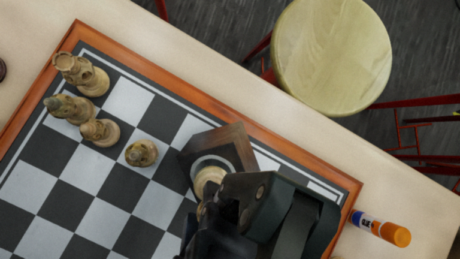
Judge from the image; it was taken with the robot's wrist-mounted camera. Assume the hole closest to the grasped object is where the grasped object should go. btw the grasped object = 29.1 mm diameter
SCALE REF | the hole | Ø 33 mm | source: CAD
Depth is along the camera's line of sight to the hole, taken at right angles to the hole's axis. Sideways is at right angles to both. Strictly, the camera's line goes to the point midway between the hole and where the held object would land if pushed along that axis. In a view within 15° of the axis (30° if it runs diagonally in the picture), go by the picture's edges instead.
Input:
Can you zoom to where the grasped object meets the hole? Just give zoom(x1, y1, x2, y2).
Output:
zoom(140, 130, 240, 230)
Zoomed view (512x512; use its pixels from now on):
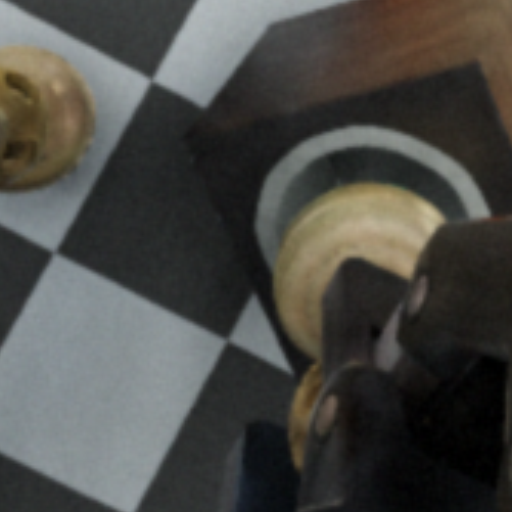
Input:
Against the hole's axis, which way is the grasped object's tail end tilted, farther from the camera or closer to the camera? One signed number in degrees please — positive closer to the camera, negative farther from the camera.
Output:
10.7
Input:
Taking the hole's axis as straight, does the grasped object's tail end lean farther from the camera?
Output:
no
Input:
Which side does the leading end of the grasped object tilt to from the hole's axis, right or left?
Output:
left
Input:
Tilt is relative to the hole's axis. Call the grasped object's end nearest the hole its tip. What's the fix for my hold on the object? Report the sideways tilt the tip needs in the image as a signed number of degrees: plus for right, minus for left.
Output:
11.4°
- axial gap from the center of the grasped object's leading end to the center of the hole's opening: 5.4 mm
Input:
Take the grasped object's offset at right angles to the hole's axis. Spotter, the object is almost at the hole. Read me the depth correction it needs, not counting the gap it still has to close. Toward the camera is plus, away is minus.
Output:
+1.4 mm
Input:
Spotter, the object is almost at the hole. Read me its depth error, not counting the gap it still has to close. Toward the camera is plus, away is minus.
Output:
-1.4 mm
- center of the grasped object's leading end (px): (368, 262)
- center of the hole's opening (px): (374, 236)
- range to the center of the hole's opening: 23.1 cm
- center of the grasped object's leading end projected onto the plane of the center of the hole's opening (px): (376, 244)
